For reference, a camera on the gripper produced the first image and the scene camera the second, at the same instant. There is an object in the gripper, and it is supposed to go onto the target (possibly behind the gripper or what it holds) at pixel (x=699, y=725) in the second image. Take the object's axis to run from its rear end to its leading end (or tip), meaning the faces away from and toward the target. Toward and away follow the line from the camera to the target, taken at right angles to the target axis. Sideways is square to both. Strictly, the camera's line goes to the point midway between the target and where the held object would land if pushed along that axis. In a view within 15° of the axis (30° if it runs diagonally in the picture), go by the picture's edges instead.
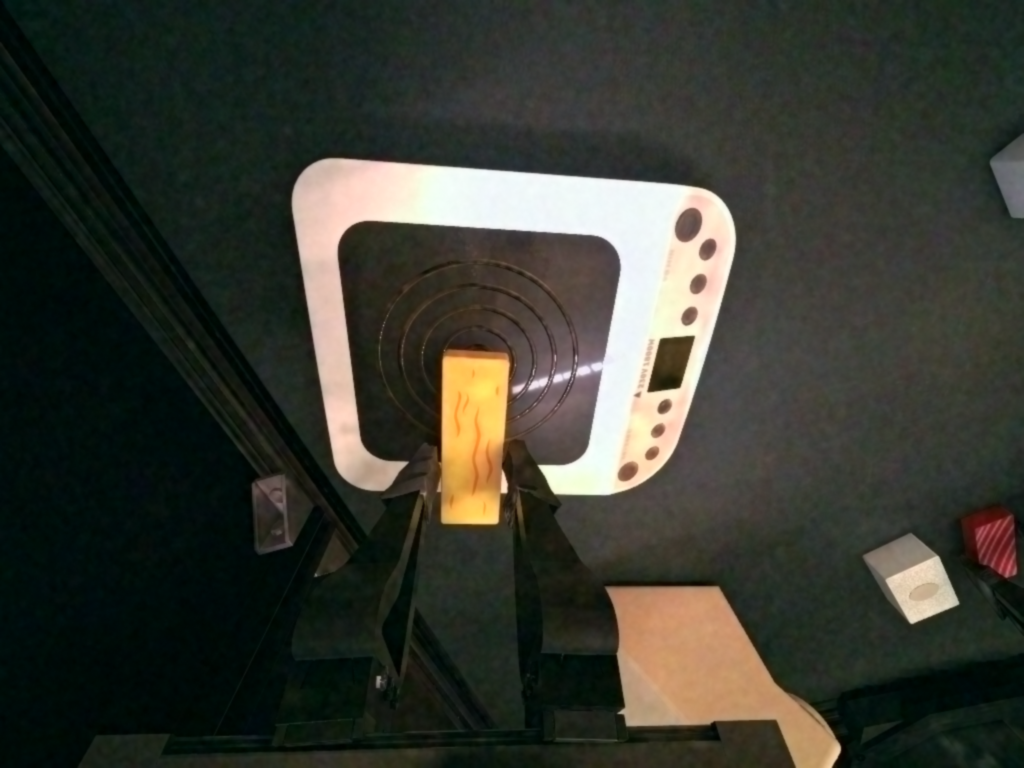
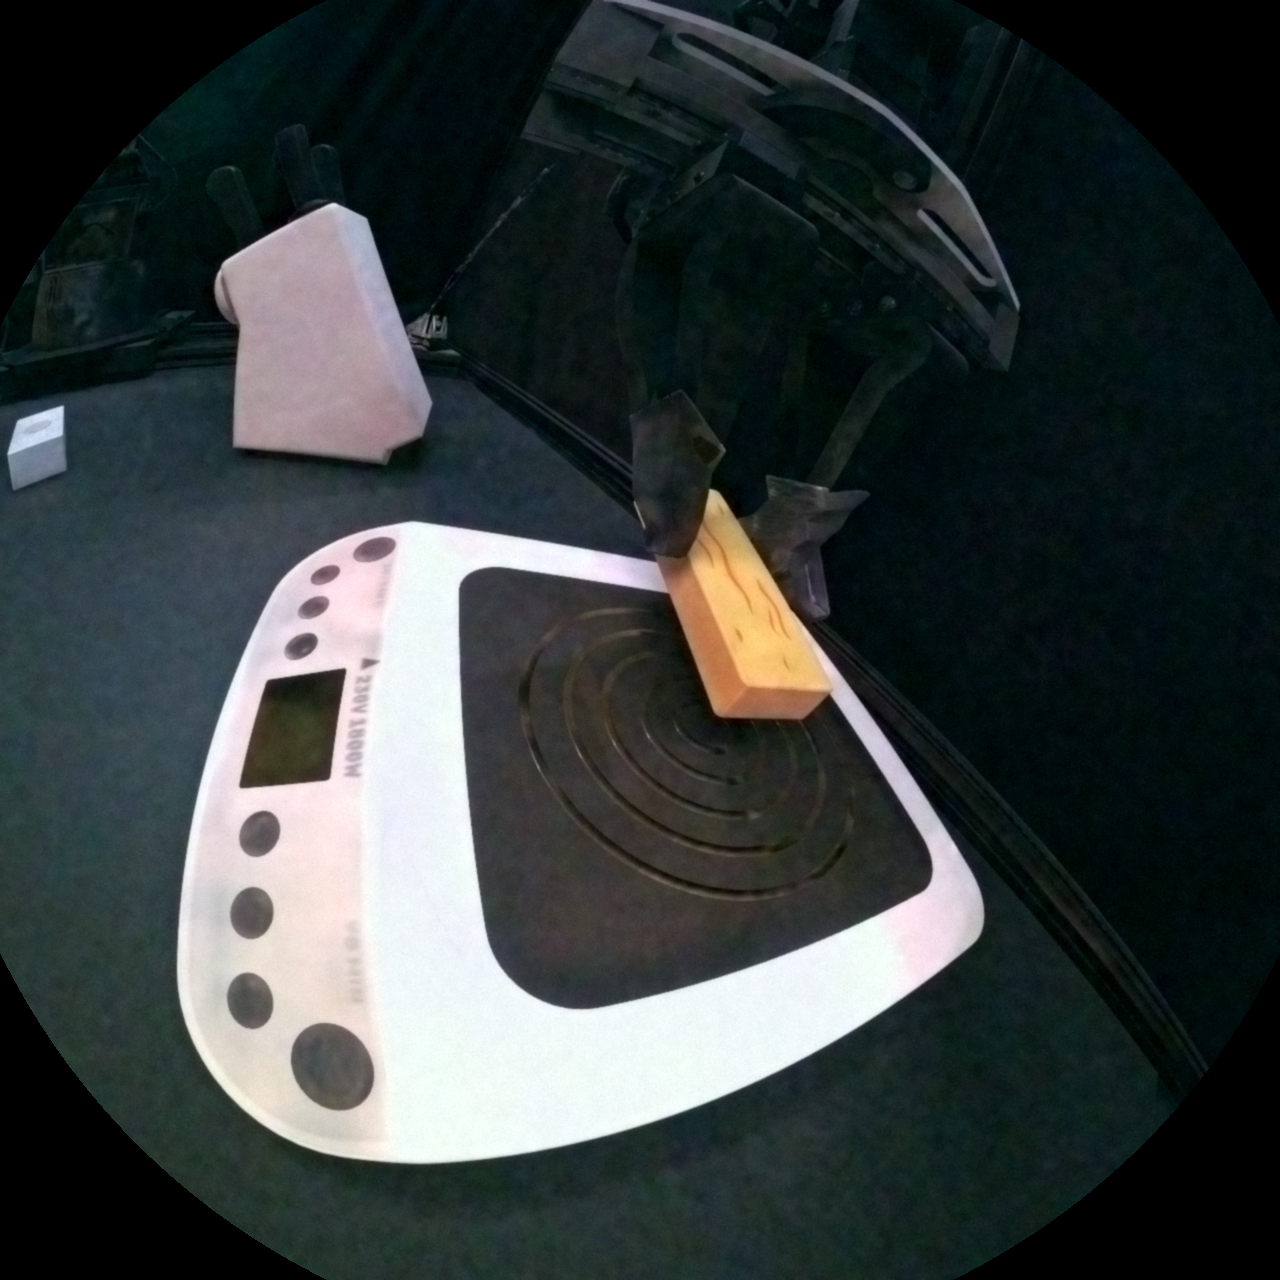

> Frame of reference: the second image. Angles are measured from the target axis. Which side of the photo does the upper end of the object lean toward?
The right.
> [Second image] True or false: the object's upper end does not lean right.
false
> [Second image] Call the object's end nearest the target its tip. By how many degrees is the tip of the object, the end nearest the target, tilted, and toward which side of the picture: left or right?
5° to the left
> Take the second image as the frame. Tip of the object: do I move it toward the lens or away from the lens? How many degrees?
Toward the lens, 6°
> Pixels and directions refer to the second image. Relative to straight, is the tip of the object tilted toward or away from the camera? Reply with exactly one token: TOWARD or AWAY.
AWAY
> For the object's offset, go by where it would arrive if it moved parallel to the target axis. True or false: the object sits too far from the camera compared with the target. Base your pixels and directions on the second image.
True
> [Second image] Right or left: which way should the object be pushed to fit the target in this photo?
It should be pushed to the right.
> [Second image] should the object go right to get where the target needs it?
yes
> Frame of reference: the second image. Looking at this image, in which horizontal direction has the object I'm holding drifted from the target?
To the left.
